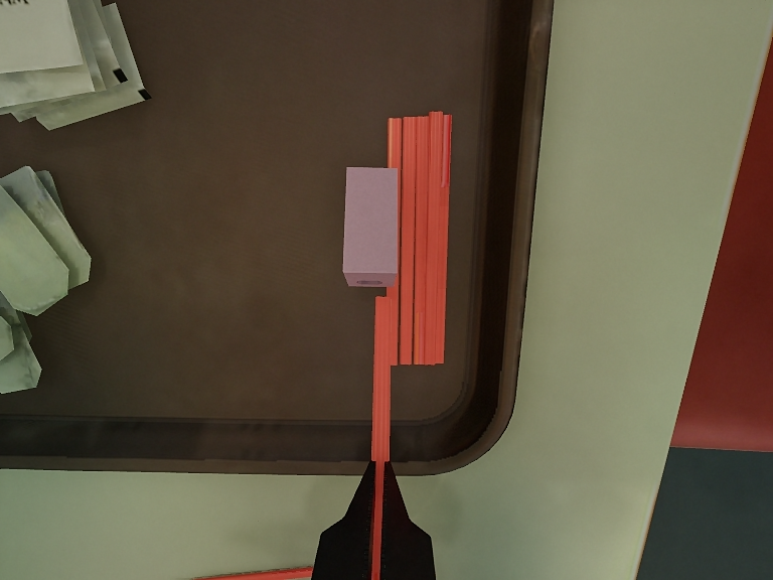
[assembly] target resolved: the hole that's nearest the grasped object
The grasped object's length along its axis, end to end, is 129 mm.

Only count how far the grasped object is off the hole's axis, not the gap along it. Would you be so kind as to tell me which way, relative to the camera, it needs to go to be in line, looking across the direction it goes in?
Toward the camera
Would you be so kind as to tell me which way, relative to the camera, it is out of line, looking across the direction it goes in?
Away from the camera
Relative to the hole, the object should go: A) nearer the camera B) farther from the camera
A
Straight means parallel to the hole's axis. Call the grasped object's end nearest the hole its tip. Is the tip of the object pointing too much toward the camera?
No
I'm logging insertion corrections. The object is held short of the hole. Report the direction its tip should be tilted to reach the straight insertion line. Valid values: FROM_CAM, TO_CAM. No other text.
TO_CAM
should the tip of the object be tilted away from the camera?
no
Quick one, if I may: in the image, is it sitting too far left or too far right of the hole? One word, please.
right
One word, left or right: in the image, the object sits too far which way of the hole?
right
